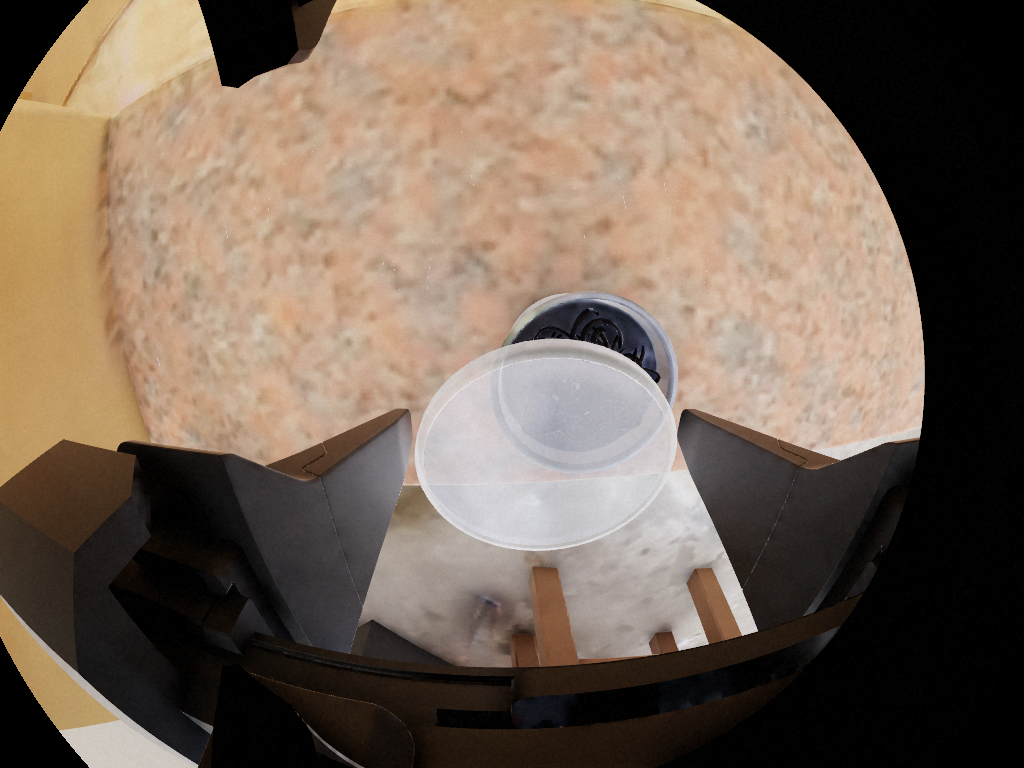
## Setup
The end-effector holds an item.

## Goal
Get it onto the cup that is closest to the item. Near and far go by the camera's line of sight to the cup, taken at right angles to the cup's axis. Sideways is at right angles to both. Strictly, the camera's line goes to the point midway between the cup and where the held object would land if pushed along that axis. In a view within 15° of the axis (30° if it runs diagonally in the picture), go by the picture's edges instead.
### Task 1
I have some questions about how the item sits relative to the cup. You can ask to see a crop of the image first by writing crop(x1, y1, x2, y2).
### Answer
crop(250, 120, 800, 670)
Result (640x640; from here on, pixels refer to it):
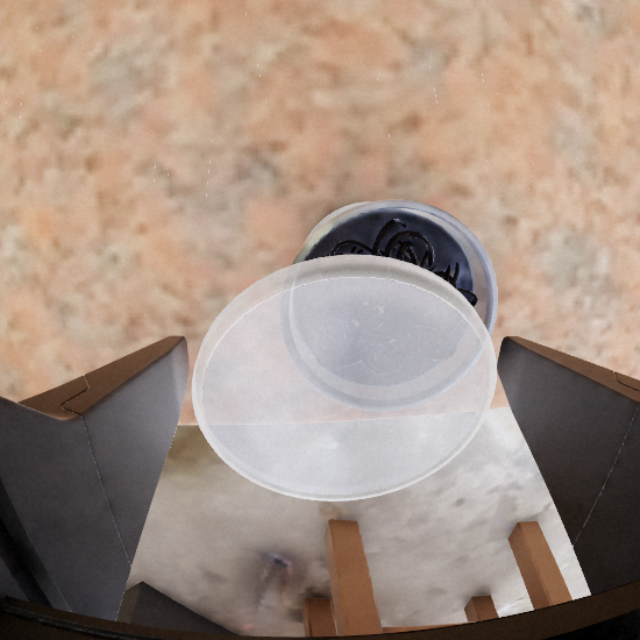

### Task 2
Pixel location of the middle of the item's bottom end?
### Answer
(346, 394)

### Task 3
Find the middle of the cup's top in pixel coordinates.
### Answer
(394, 314)

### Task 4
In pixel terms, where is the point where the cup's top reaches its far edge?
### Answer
(426, 404)

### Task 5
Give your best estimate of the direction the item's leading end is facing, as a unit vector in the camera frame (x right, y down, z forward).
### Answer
[-0.02, -0.50, 0.87]

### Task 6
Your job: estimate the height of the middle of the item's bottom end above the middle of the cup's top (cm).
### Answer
3.8 cm

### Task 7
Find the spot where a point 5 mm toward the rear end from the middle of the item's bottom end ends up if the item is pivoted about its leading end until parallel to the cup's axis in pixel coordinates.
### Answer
(348, 404)

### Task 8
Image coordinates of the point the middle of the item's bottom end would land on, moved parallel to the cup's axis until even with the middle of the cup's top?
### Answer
(334, 339)

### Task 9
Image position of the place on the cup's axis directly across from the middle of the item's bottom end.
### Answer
(423, 363)

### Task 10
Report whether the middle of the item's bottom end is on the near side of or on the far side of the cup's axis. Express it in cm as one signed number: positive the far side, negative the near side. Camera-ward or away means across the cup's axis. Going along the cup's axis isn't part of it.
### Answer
0.0

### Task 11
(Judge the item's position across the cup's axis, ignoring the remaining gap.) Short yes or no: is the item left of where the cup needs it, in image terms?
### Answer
Yes

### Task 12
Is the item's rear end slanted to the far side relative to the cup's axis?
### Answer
yes

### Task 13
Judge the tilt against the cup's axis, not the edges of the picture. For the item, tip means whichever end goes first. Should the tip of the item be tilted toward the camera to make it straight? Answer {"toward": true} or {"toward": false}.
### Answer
{"toward": false}

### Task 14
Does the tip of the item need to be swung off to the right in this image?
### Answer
No.
